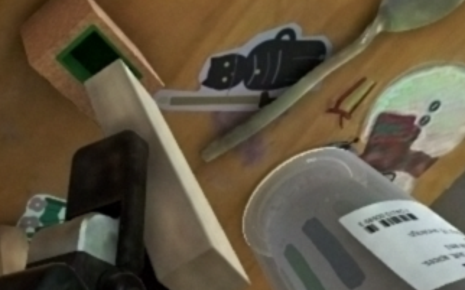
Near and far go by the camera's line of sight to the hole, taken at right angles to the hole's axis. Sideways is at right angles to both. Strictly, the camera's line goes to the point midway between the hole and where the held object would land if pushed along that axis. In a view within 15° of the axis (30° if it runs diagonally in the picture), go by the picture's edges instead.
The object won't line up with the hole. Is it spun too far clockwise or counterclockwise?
It's spun 5° too far clockwise.

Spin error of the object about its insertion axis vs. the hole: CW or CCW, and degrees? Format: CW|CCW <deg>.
CW 5

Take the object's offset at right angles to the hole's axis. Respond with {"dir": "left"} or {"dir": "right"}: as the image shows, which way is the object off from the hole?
{"dir": "right"}

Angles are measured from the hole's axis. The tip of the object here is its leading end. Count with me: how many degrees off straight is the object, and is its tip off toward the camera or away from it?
7 degrees, toward the camera.

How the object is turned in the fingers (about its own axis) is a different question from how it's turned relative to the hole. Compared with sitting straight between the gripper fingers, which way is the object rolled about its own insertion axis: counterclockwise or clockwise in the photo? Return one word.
clockwise

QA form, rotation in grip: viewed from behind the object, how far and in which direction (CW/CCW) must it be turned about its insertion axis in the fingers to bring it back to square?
6° CCW
